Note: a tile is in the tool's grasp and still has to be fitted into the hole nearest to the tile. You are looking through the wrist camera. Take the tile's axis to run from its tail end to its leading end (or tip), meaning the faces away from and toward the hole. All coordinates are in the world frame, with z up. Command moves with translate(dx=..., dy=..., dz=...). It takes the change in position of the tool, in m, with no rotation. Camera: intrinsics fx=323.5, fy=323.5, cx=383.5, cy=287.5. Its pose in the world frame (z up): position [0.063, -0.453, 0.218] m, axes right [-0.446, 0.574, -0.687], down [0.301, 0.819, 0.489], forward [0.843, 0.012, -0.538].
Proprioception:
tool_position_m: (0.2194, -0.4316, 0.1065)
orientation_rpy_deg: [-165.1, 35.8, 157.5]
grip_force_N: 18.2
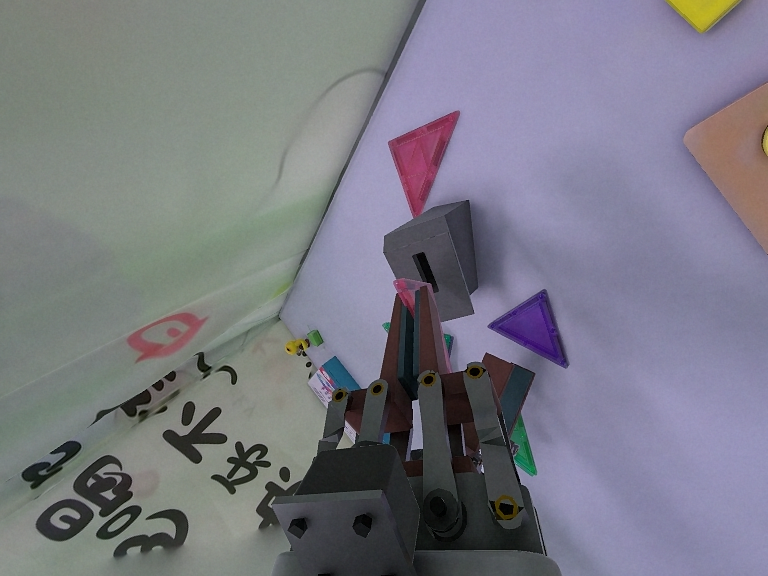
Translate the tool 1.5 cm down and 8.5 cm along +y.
translate(dx=0.0000, dy=0.0850, dz=-0.0150)
